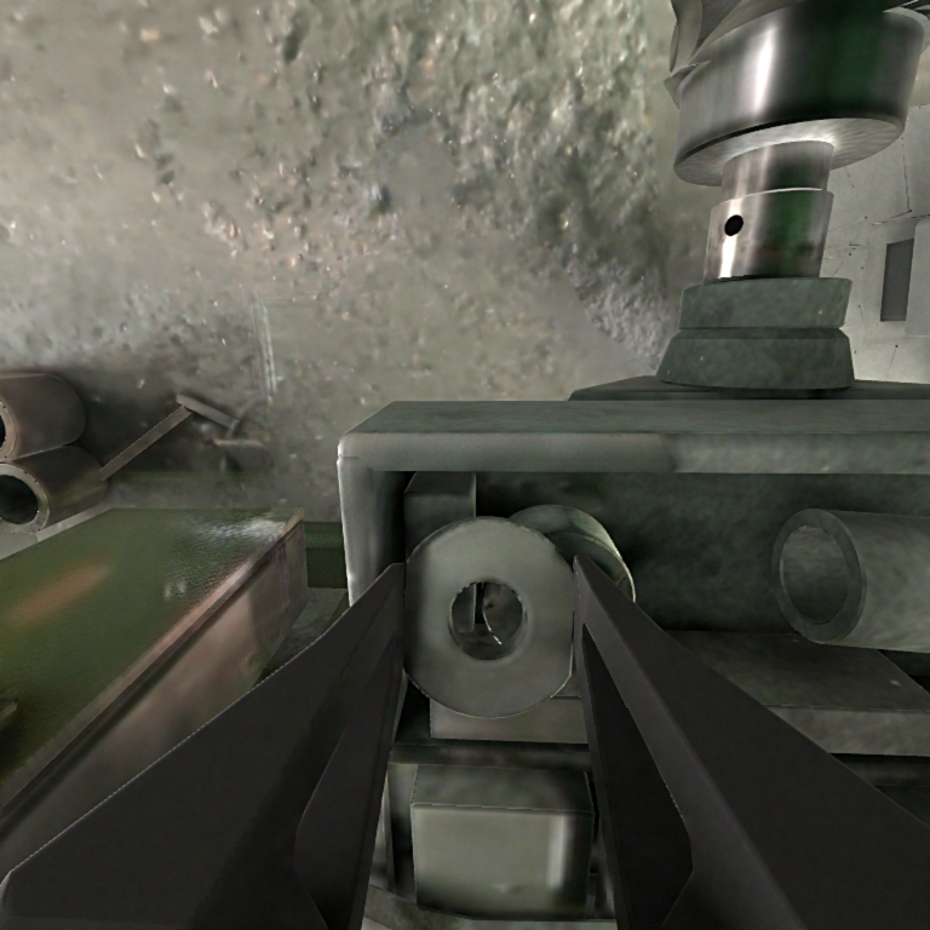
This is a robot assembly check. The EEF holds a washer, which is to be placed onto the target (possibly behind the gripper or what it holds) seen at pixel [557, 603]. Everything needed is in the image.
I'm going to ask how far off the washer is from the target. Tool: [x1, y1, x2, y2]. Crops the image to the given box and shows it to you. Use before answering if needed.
[270, 310, 770, 810]
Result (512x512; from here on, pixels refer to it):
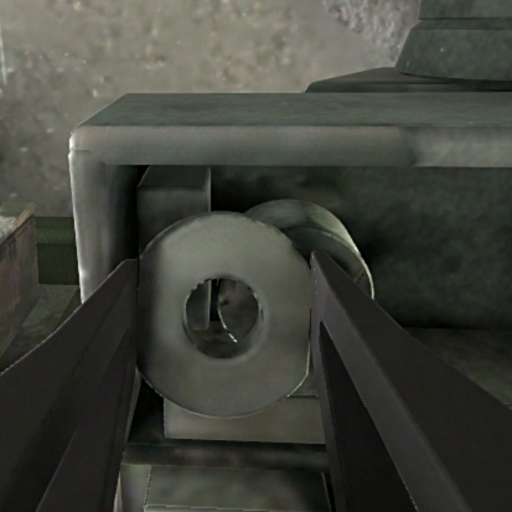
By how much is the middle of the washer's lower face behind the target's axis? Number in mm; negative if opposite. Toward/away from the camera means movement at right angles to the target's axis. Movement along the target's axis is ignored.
-5.6
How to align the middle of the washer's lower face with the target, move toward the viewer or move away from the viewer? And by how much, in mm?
5.6 mm away
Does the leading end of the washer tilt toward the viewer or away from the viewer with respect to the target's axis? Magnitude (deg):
15 deg away
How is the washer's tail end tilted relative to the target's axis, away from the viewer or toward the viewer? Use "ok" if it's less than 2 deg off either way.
toward
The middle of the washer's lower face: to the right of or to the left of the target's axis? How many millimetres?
18.0 mm left
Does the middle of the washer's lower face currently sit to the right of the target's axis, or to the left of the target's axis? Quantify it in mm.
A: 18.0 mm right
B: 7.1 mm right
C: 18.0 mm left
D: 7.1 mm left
C
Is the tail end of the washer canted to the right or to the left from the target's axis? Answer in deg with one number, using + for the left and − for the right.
-2
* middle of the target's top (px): (294, 300)
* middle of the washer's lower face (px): (222, 307)
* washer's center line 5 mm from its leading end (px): (221, 314)
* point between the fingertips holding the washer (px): (223, 275)
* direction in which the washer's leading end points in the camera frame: [0.06, -0.01, 1.00]
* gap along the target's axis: 9.2 mm
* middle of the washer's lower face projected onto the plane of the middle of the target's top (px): (222, 286)
